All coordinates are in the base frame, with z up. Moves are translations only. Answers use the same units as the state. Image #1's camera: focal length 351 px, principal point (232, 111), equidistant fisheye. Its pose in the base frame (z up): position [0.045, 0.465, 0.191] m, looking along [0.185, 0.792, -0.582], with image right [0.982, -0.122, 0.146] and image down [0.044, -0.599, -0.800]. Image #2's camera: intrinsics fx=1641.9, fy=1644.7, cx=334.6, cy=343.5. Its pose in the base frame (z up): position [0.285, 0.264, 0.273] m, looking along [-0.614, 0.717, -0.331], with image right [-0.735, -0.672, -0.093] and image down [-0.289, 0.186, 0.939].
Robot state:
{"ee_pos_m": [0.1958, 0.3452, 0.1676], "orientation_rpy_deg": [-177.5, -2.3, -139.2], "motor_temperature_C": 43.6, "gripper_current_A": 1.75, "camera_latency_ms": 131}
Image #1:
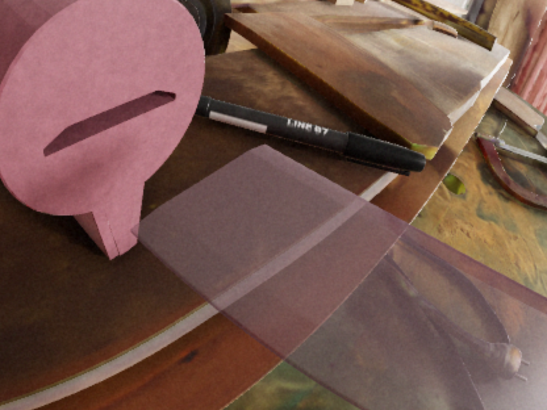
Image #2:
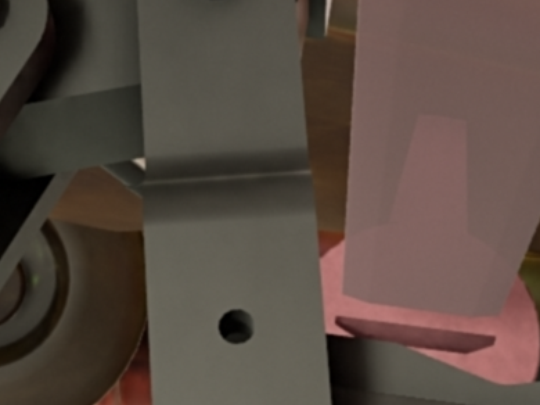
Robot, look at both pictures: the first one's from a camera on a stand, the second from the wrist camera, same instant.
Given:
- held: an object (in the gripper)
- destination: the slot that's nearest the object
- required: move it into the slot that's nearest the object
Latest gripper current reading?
1.75 A
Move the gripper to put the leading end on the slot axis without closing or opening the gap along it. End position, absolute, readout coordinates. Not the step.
[0.1958, 0.3452, 0.1641]
